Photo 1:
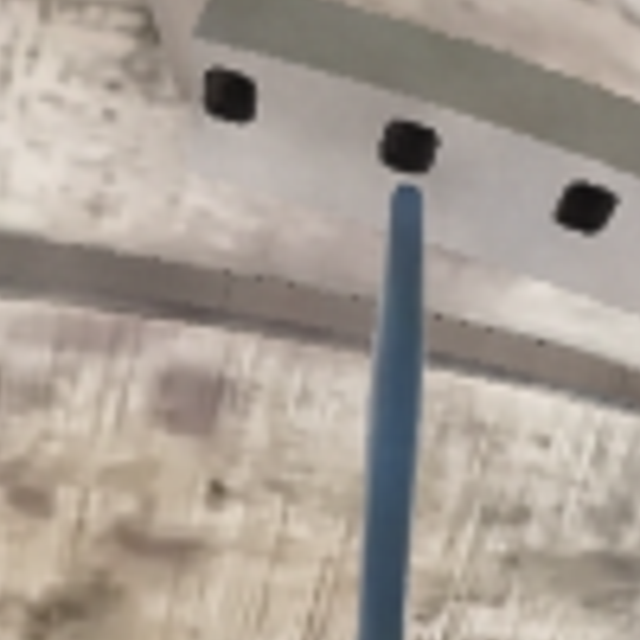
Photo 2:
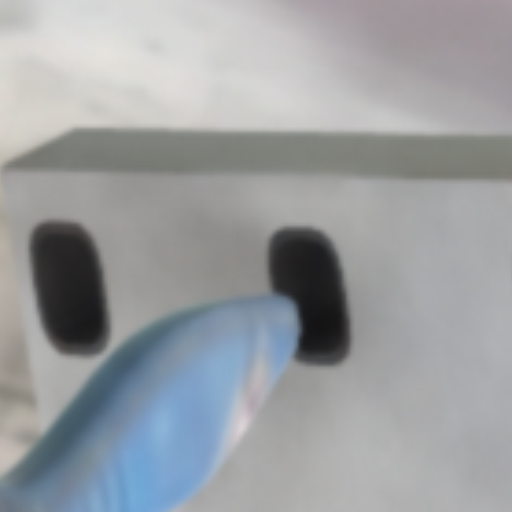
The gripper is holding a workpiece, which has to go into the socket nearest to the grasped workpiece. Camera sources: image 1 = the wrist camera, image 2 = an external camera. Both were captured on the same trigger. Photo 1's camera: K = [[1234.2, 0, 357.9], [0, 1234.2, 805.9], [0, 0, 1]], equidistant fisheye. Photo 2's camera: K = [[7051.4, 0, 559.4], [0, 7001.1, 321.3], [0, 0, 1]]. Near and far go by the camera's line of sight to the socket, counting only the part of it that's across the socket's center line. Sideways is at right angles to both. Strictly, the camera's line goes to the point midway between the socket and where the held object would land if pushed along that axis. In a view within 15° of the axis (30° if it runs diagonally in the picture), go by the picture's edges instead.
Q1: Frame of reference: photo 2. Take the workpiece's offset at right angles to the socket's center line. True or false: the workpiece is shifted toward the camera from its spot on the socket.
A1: True
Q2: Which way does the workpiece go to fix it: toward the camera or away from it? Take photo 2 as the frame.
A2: Away from the camera, 2 mm.
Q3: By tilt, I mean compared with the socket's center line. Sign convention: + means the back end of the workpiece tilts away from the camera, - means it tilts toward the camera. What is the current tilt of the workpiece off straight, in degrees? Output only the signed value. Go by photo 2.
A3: -12
